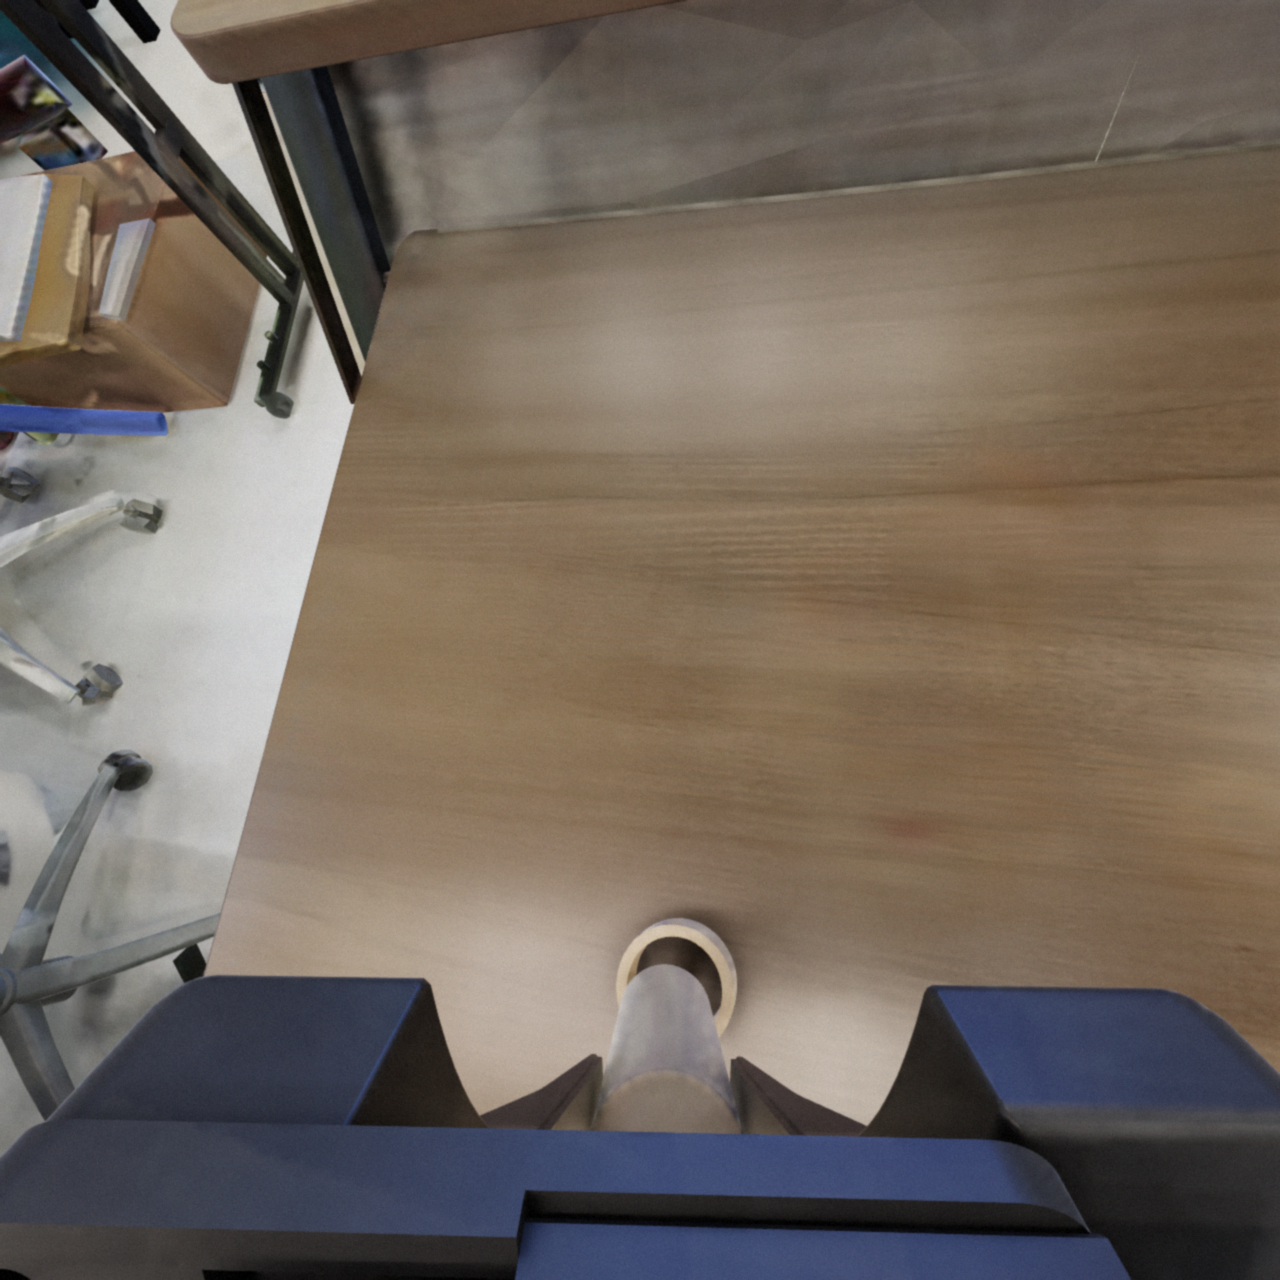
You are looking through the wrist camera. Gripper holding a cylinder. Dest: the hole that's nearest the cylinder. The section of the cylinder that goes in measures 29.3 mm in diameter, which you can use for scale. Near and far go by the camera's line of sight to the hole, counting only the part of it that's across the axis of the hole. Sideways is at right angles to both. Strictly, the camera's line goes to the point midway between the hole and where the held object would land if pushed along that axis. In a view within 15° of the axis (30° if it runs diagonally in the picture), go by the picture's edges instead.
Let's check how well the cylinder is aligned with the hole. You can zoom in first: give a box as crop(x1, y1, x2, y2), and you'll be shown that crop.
crop(500, 910, 850, 1260)
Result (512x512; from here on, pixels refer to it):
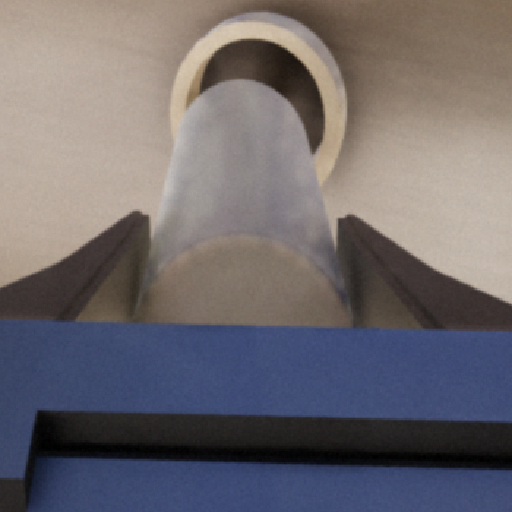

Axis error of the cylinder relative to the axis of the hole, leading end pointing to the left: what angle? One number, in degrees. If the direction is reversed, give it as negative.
+8.7

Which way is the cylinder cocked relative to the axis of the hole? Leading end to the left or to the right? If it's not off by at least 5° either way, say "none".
Left

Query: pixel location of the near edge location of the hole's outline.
[292, 53]

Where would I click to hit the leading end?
[241, 152]

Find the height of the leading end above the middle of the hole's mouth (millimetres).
13 mm

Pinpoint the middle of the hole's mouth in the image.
[254, 115]

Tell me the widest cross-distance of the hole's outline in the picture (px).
156 px

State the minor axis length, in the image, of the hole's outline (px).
137 px

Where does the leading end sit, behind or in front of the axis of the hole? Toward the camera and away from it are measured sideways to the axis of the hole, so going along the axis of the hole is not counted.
Behind

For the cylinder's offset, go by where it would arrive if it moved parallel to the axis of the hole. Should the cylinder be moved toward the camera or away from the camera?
toward the camera

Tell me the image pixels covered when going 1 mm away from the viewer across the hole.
4.5

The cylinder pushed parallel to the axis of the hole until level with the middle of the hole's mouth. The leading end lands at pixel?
[251, 136]
